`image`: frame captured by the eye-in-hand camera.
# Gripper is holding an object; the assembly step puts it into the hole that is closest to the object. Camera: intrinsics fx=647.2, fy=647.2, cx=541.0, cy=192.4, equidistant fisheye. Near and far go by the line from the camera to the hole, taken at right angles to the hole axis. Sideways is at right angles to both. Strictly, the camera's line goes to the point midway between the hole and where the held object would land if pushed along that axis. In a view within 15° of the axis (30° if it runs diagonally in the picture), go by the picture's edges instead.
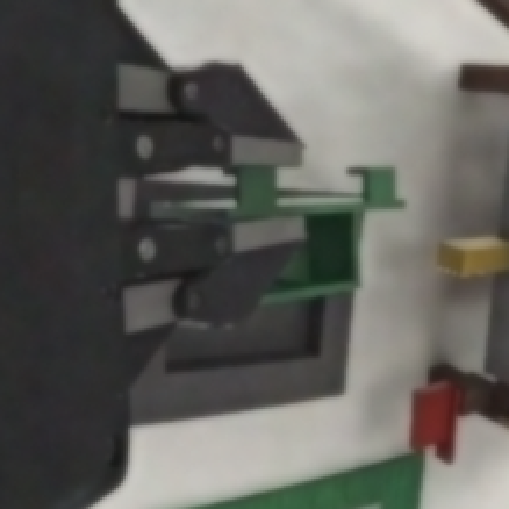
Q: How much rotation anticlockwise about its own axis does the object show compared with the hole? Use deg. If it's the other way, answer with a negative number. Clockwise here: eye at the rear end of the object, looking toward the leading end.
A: 5
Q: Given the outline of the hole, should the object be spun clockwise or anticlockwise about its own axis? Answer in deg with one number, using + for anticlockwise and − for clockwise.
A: -5
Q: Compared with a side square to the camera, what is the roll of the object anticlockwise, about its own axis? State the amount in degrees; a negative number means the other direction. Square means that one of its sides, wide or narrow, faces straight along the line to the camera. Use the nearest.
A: 11
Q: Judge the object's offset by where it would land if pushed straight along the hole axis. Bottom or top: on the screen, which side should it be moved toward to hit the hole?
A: bottom
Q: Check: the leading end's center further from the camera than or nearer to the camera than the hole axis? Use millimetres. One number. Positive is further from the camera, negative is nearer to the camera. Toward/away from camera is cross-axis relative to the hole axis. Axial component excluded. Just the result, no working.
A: -28
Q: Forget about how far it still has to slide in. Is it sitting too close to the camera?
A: Yes
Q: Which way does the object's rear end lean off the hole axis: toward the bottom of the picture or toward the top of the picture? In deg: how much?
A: Up, 10°
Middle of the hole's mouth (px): (249, 320)
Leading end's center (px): (235, 245)
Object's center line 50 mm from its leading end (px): (321, 256)
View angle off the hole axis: 33°
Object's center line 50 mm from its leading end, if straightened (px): (311, 284)
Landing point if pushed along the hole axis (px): (222, 238)
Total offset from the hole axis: 35 mm
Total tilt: 10°
